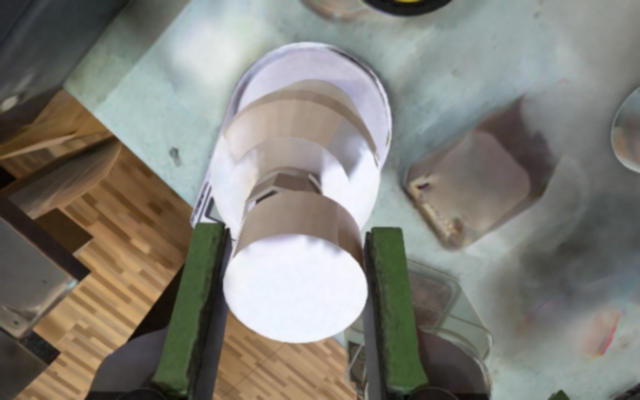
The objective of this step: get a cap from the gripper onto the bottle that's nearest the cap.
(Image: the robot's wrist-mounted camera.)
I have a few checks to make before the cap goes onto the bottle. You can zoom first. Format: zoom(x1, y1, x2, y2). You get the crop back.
zoom(220, 110, 450, 340)
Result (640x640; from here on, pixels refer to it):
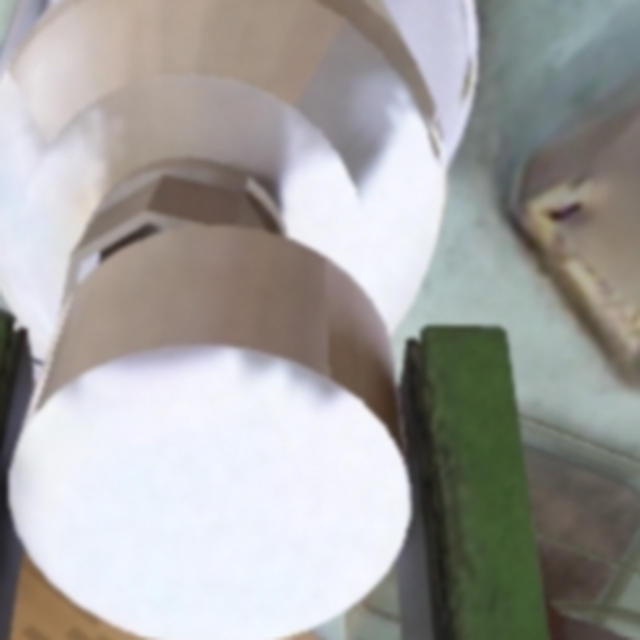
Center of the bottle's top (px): (167, 321)
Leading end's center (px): (222, 373)
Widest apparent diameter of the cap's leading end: 343 px
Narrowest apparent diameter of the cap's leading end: 275 px
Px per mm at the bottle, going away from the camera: 7.7
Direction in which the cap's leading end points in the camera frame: [0.02, -0.51, 0.86]
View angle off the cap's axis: 37°
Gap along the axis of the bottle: 25.8 mm
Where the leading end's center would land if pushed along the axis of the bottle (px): (237, 281)
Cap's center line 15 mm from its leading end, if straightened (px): (210, 449)
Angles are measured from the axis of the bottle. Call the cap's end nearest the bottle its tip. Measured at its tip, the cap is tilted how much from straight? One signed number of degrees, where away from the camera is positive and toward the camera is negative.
-11°
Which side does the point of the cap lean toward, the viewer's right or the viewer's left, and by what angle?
The viewer's left, 3°
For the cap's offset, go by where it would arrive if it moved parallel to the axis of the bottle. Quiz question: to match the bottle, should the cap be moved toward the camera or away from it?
Away from it
